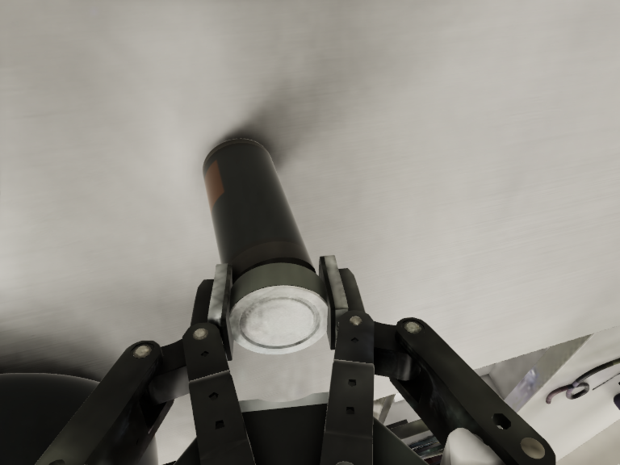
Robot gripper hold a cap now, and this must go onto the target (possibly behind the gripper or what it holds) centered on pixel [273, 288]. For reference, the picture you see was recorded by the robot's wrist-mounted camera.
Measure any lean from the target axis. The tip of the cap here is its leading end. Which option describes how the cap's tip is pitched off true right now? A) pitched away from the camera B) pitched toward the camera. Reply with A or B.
A

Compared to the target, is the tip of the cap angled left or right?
Right.

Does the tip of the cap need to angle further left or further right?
Further left

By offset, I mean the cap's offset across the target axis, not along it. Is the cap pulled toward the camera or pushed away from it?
pulled

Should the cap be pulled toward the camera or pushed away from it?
pushed
